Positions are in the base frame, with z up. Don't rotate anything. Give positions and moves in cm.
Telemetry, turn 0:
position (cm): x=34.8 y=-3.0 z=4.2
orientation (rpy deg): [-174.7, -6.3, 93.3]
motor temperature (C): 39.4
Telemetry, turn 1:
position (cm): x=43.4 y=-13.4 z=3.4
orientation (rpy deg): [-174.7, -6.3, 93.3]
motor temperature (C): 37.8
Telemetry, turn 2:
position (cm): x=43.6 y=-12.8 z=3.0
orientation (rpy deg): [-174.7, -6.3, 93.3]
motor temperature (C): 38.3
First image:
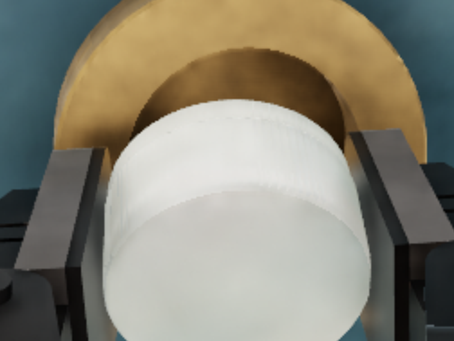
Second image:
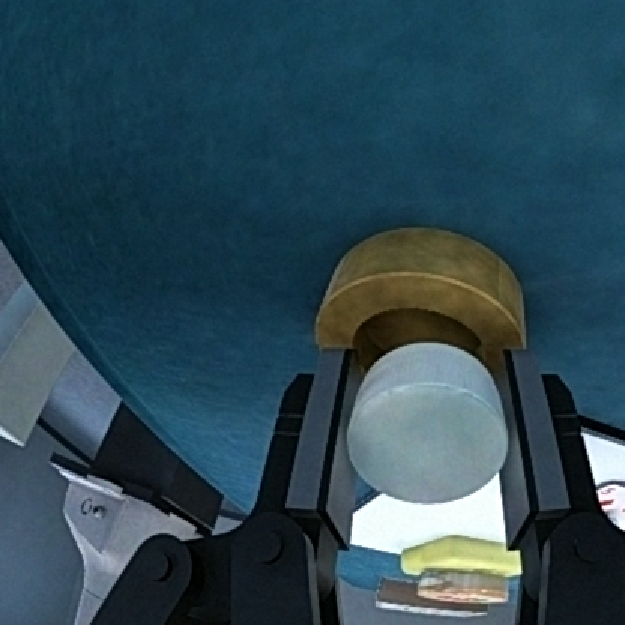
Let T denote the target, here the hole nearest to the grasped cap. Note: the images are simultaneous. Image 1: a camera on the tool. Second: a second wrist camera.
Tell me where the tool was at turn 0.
x=34.8 y=-3.0 z=4.2
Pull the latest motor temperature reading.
38.3 C
